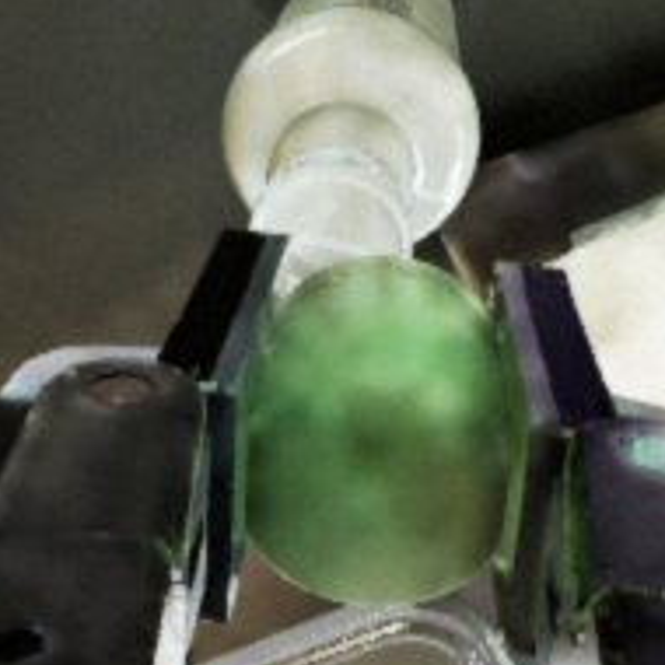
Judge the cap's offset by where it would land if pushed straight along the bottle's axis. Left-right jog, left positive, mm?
8.3 mm
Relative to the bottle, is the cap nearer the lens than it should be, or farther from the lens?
Nearer
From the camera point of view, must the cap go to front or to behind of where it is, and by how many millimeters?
To behind, 9.4 mm
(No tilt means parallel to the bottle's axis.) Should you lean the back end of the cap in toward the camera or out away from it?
toward
